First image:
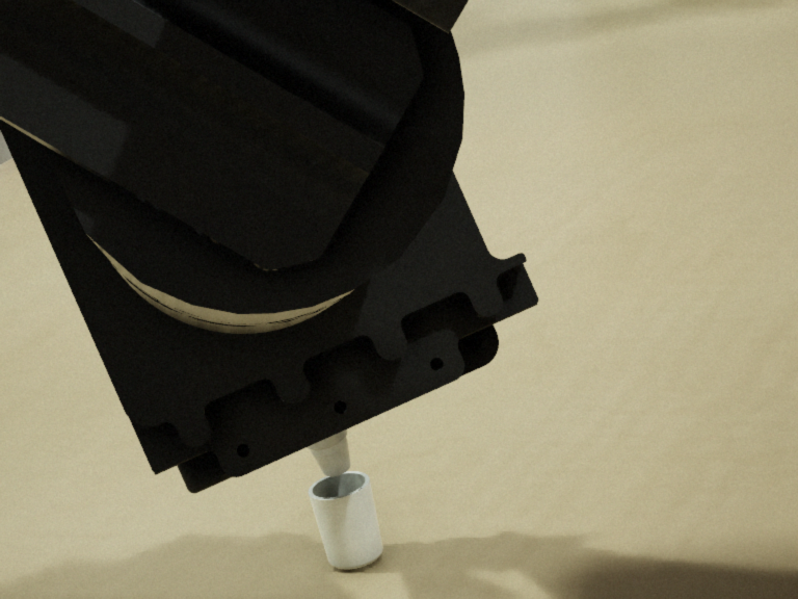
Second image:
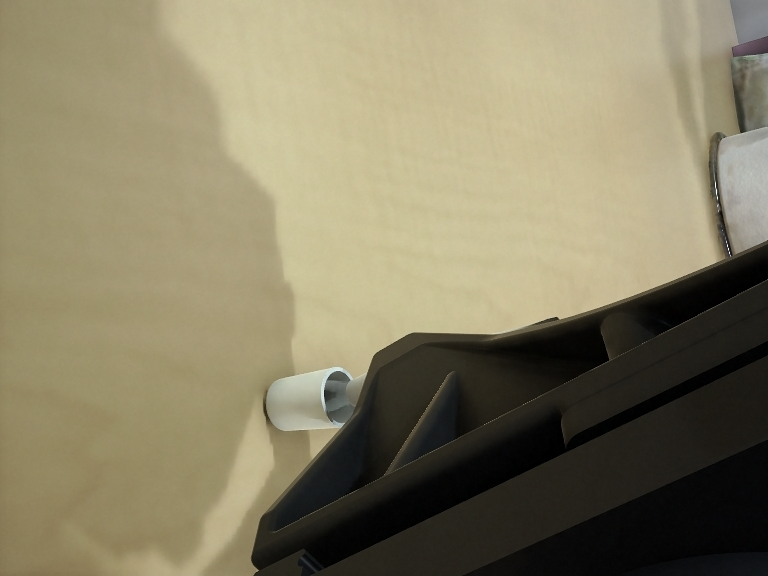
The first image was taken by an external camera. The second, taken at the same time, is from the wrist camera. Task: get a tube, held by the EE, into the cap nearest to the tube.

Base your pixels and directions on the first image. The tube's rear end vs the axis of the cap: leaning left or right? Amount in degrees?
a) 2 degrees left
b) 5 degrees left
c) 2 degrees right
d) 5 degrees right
b
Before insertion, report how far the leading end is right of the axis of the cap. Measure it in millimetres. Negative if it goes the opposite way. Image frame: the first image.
0.6
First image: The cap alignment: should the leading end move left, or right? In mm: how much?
0.6 mm left
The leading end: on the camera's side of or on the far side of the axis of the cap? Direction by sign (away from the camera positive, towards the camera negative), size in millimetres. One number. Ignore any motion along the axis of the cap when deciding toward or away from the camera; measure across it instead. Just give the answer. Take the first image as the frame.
1.5
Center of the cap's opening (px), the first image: (338, 485)
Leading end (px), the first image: (337, 470)
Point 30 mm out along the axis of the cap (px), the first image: (311, 370)
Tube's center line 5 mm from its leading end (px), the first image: (331, 453)
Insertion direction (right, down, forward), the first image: [0.20, 0.93, 0.31]
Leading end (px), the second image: (353, 393)
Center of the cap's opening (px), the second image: (340, 397)
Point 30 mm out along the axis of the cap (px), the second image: (444, 383)
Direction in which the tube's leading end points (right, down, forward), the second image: [-0.76, 0.21, 0.61]
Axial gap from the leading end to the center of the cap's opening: 3.0 mm
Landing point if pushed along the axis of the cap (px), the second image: (343, 394)
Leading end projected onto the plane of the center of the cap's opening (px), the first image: (340, 482)
